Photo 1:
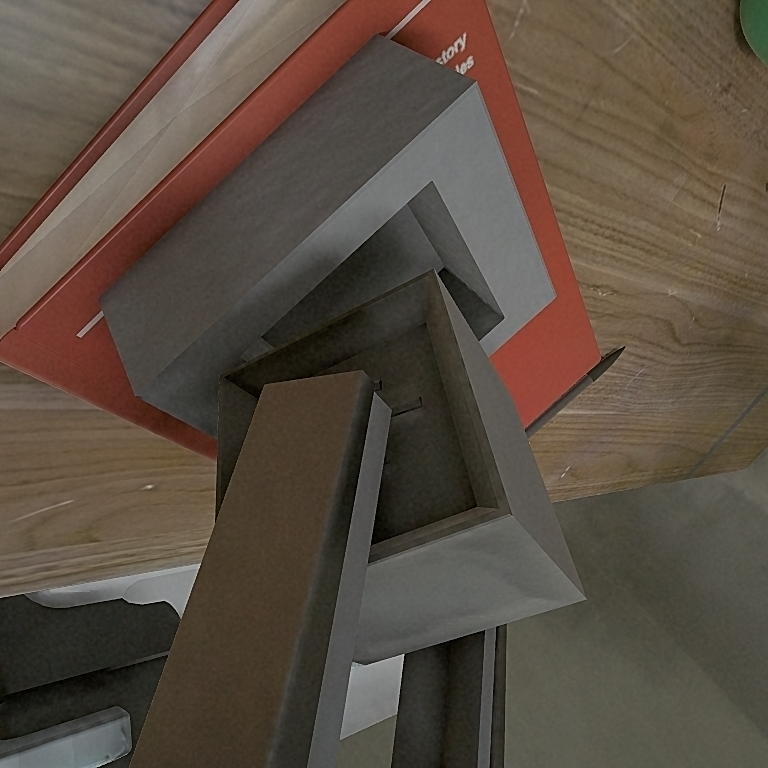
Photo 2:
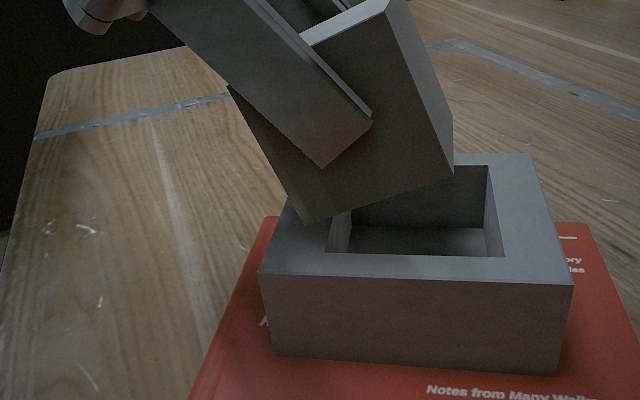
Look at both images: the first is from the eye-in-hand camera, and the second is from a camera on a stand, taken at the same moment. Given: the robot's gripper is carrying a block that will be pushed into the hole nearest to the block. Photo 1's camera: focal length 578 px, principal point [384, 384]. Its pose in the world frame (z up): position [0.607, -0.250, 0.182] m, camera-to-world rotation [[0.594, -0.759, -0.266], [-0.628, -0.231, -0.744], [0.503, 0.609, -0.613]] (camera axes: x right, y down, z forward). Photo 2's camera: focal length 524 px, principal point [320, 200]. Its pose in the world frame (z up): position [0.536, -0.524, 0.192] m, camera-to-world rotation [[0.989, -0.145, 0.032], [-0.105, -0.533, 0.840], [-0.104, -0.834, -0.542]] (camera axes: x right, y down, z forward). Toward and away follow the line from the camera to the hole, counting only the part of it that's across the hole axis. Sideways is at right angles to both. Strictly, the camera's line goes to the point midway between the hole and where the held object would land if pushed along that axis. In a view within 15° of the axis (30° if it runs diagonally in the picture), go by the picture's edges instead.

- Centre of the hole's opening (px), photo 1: [391, 334]
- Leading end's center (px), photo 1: [378, 387]
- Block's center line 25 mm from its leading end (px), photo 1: [395, 475]
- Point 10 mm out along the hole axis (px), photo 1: [411, 356]
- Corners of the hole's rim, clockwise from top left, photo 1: [239, 356], [432, 179], [505, 318], [361, 445]
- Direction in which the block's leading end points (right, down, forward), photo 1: [-0.15, -0.77, 0.62]
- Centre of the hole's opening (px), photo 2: [413, 204]
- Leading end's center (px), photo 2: [383, 167]
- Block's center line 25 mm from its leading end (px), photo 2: [355, 108]
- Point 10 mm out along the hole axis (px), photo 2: [413, 182]
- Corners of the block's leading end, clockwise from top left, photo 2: [333, 160], [452, 115], [454, 176], [304, 226]
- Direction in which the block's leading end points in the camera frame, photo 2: [0.44, 0.82, 0.36]
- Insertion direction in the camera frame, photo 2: [0.10, 0.83, 0.54]
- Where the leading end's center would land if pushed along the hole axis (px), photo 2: [384, 198]
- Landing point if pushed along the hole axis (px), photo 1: [352, 355]
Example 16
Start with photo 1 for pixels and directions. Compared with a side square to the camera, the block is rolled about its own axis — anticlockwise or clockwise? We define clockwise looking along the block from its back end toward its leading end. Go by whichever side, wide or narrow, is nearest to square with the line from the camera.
Anticlockwise
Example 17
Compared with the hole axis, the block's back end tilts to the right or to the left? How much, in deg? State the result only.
22 degrees left
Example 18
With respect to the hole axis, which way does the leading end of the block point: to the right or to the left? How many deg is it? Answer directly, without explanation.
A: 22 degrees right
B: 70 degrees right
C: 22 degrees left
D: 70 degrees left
A
